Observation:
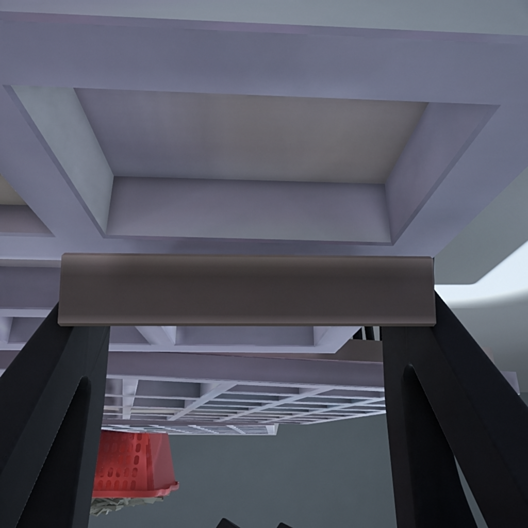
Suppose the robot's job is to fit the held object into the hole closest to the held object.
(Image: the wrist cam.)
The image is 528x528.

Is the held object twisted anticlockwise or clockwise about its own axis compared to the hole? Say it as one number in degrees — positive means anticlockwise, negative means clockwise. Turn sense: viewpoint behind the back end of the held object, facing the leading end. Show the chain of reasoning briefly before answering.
Across its leading end, its midline runs from (99, 268) to (391, 270)
Matched to the hole, that would run from (100, 268) to (392, 270)
So it's rolled about 1° clockwise
Answer: -1

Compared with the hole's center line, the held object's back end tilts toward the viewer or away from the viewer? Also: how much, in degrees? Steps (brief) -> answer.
Leading end at (248, 269)
10 mm back along its center line: (247, 325)
If it were straight, that would be at (247, 323)
The difference has a component of 3.5 px away from the viewer
At about 1.42 px/mm, that's 3.5 / 1.42 = 2.5 mm
Its back end leans asin(2.5 / 10) = 14° that way, so its leading end points toward the viewer
Answer: Away, 14°

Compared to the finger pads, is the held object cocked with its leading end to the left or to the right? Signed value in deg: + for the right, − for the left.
-1

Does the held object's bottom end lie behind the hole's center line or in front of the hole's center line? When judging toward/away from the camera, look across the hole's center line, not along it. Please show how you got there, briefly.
Leading end at (248, 269), hole at (252, 186)
Gap along the axis ≈ 8.1 mm
Pushed straight in, it lands at (248, 228)
Its miss has a component of 41.9 px away from the viewer
Scale that way ≈ 2.78 px/mm
Offset = 41.9 / 2.78 = 15.1 mm
Answer: Behind

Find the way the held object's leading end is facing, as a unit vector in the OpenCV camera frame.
[0.00, -0.99, 0.13]
